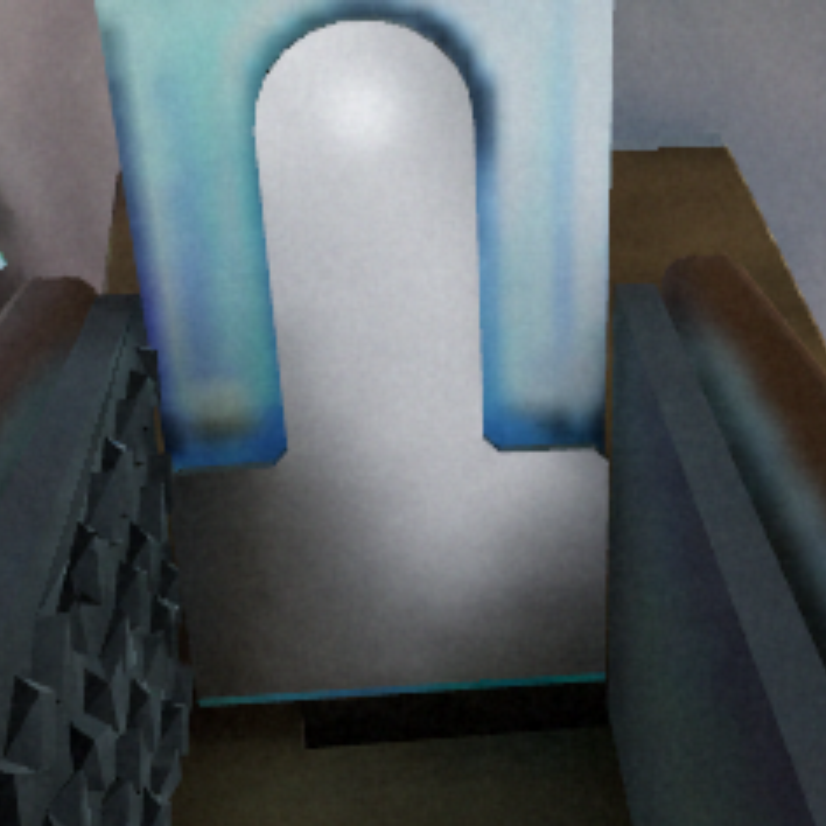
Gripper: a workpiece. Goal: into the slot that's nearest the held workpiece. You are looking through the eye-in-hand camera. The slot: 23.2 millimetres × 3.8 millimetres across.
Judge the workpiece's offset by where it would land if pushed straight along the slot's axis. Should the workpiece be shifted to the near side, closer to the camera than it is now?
No
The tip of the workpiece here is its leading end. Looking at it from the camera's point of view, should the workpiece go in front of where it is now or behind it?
behind
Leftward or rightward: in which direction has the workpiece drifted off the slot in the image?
Leftward
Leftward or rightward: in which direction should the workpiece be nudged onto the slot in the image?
Rightward
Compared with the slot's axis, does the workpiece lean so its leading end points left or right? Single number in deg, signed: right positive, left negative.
0.9
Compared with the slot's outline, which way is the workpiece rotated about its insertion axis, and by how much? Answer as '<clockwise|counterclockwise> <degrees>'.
clockwise 1.9
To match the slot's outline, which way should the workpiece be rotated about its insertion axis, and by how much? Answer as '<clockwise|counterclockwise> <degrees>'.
counterclockwise 1.9
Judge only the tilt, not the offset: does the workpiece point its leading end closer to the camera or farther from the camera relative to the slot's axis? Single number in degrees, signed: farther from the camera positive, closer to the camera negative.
-1.5
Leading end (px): (402, 687)
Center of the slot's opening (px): (508, 709)
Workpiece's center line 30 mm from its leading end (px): (368, 185)
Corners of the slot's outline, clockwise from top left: (301, 702), (705, 671), (719, 716), (302, 749)
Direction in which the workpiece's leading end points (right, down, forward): [0.04, 0.82, 0.58]
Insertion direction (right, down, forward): [0.02, 0.80, 0.60]
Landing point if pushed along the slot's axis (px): (403, 722)
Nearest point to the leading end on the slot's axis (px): (508, 674)
